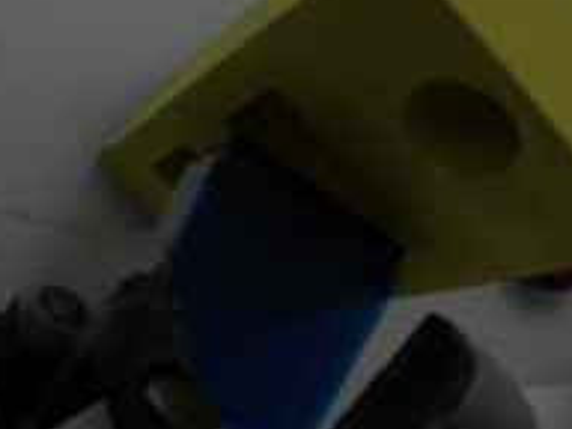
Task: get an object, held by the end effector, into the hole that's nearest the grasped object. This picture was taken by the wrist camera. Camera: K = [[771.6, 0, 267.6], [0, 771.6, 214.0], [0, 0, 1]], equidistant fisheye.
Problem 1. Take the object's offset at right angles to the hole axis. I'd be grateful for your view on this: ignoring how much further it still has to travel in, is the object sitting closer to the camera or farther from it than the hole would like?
closer
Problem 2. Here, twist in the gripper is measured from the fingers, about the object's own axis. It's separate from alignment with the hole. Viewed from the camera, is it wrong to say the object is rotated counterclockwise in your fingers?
Yes
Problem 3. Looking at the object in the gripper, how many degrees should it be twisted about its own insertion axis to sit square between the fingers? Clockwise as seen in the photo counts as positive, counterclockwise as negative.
-8°
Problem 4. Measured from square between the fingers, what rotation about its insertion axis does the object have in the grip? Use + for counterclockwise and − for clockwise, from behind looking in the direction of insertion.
-8°
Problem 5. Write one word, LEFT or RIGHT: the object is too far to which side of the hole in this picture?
LEFT
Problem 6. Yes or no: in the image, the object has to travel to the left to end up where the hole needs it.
No
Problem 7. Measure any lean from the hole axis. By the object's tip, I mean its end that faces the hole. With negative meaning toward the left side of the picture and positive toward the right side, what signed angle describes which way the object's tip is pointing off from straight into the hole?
-5°
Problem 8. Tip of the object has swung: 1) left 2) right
1
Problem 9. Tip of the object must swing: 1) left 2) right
2
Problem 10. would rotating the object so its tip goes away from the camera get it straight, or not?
yes
